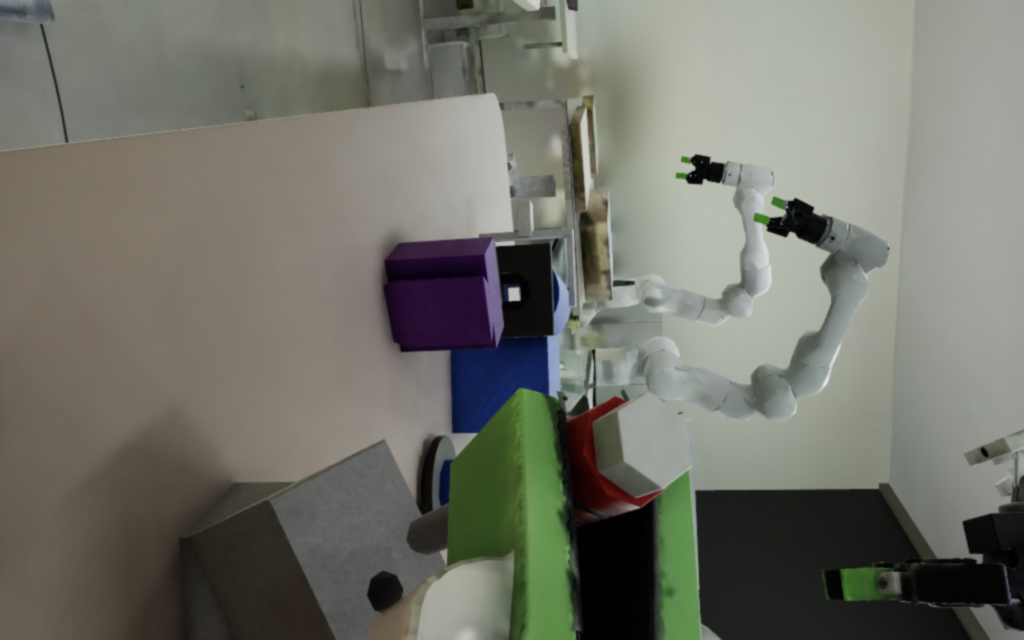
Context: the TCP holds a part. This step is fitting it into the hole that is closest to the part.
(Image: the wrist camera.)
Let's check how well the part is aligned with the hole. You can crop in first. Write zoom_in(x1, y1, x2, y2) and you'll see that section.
zoom_in(280, 440, 480, 640)
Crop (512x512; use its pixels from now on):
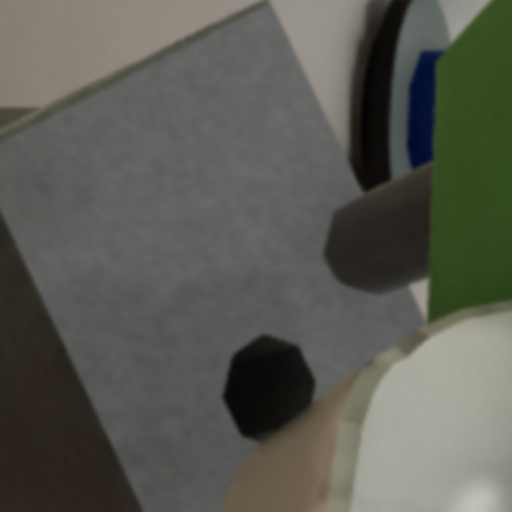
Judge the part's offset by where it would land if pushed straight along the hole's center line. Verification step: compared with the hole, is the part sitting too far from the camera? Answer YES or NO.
NO
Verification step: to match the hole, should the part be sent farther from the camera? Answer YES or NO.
YES
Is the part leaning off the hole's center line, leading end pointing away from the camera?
Yes
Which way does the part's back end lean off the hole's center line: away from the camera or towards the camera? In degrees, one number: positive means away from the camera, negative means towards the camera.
-11
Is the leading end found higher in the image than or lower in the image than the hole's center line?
Higher
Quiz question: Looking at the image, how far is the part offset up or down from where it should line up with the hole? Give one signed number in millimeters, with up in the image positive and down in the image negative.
+10 mm
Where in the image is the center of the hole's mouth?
[270, 389]
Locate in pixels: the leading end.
[349, 253]
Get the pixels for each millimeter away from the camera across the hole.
9.5
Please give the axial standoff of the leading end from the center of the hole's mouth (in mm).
18
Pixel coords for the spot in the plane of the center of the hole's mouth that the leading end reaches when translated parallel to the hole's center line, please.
[243, 285]
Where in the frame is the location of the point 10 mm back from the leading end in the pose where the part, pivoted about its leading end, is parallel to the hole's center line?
[415, 233]
